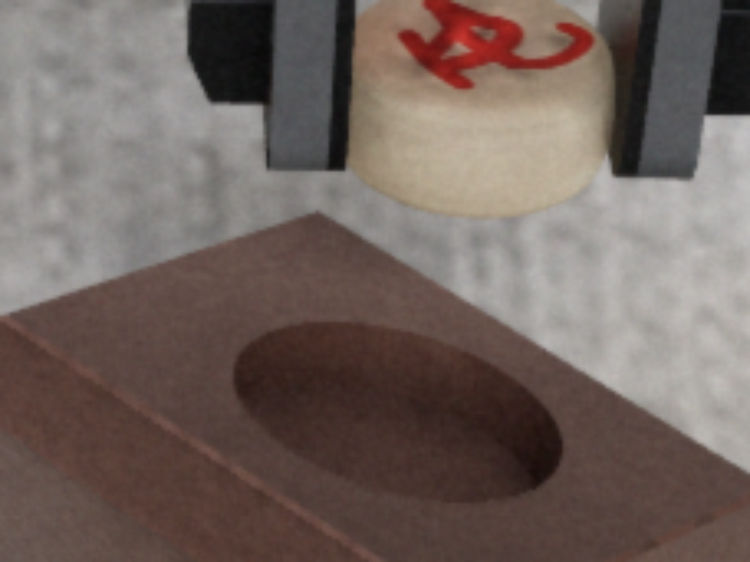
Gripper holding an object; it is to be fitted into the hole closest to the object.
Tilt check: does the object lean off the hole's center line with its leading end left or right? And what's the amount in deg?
right, 10°

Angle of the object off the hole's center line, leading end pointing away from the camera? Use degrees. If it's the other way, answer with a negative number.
8

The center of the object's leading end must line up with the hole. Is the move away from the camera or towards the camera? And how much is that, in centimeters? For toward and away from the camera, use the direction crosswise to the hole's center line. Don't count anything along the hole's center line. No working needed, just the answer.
towards, 0.3 cm

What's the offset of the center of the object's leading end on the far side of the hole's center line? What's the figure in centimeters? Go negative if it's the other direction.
0.3
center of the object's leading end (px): (469,153)
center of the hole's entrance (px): (398,409)
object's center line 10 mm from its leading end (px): (477,55)
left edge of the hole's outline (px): (235,362)
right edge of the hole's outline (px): (562,456)
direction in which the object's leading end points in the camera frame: [-0.07, 0.84, 0.53]
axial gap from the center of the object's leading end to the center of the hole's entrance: 2.5 cm
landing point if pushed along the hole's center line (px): (400,393)
